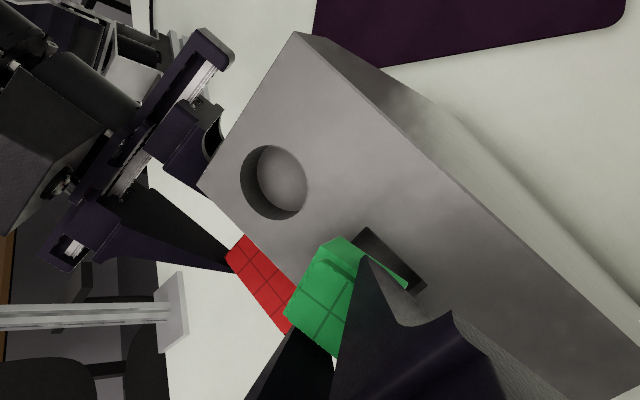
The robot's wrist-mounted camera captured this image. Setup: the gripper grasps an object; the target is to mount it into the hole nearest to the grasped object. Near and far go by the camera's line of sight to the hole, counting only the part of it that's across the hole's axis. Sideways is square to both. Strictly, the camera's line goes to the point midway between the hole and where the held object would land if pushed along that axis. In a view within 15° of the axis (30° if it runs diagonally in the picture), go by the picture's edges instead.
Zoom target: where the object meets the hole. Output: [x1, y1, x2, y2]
[270, 130, 520, 380]
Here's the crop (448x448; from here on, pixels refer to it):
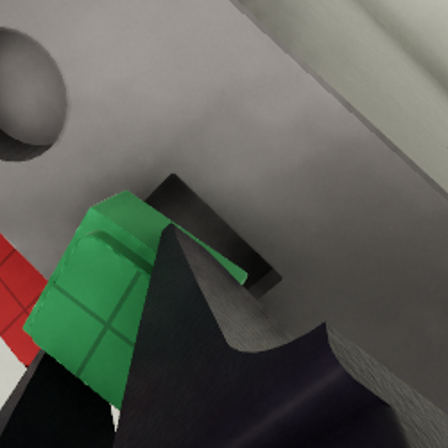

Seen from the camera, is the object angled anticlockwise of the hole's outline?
Yes

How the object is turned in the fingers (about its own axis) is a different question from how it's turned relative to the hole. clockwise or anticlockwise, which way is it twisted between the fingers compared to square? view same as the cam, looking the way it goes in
anticlockwise

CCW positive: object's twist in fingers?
+16°

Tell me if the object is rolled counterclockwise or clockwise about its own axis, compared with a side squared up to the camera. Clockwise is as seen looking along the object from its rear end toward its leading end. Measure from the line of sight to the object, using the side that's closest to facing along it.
Counterclockwise

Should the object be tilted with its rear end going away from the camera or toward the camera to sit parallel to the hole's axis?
Away

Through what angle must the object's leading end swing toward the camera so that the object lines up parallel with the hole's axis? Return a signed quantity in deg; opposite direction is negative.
8

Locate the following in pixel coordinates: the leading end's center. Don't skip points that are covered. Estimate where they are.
[149, 288]

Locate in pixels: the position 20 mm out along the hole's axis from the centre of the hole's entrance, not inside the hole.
[152, 309]

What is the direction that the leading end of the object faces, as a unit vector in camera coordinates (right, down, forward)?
[0.41, -0.09, 0.91]

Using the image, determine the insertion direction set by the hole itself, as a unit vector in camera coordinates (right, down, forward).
[0.40, -0.27, 0.88]

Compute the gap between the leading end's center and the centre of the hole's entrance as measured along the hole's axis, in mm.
14.2

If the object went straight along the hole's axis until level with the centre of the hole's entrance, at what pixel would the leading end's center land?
[169, 260]

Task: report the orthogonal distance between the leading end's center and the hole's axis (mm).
3.0
